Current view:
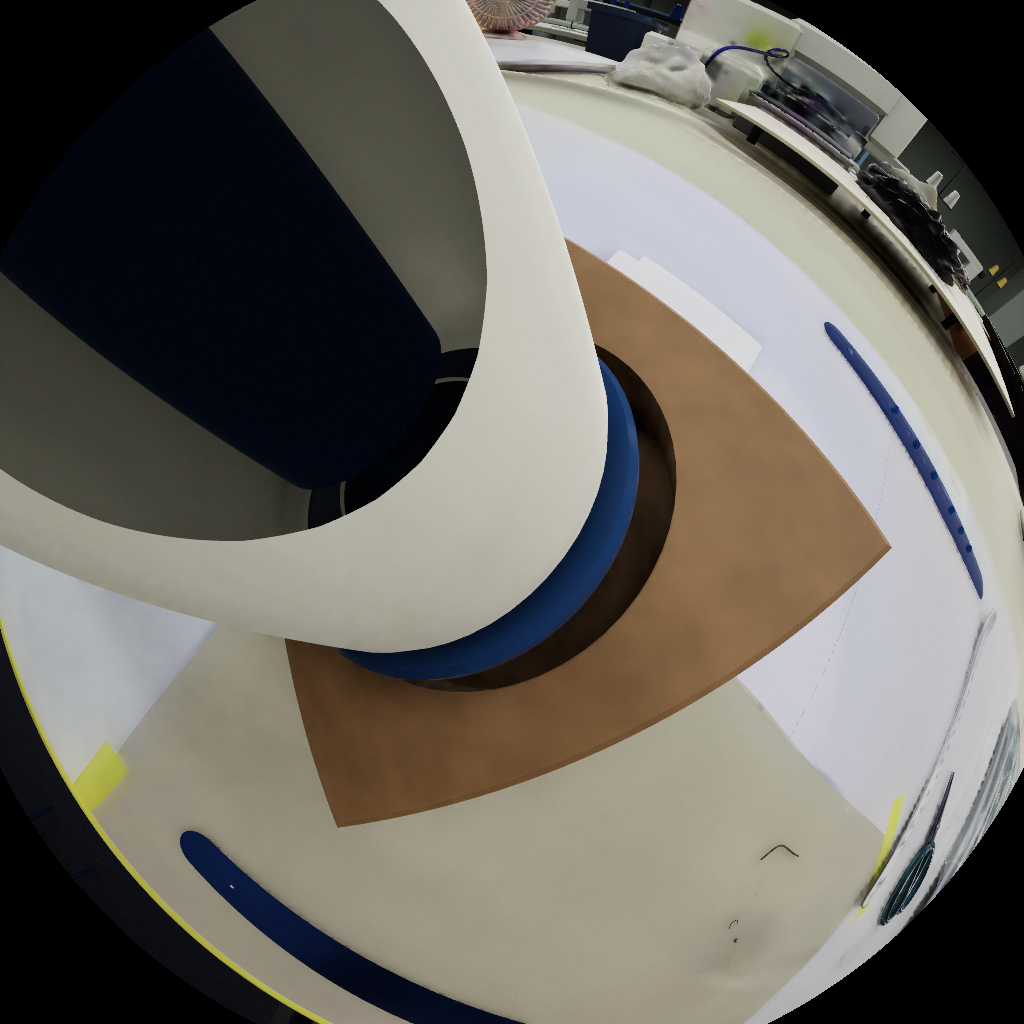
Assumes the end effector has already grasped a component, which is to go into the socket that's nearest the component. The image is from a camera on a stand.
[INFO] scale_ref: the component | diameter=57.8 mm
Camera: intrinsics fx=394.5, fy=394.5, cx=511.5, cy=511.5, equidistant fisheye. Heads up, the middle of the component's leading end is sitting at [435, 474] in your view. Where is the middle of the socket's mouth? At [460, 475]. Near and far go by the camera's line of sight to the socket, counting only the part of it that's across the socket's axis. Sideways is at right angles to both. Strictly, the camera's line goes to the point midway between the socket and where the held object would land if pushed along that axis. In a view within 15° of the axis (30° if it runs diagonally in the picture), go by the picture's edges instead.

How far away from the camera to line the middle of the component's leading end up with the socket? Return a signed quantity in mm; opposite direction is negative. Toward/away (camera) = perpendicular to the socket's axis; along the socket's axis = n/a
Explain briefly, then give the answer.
Leading end at [435, 474], socket at [460, 475]
Gap along the axis ≈ 2.7 mm
Pushed straight in, it lands at [443, 482]
Its miss has a component of 7.6 px farther from the camera
Scale that way ≈ 5.07 px/mm
Offset = 7.6 / 5.07 = 1.5 mm
Final answer: -1.5
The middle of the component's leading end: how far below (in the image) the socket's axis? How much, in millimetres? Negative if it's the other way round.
2.5
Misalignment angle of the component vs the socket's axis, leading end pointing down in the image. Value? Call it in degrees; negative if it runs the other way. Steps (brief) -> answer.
Leading end at [435, 474]
30 mm back along its center line: [290, 335]
If it were straight, that would be at [289, 336]
The difference has a component of 1.4 px up in the image
At about 10.42 px/mm, that's 1.4 / 10.42 = 0.1 mm
Its back end leans asin(0.1 / 30) = 0° that way
Final answer: 0
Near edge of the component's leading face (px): [577, 613]
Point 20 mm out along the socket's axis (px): [383, 396]
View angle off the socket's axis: 39 degrees
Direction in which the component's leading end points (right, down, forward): [0.33, 0.38, 0.86]
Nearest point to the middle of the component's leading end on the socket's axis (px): [452, 467]
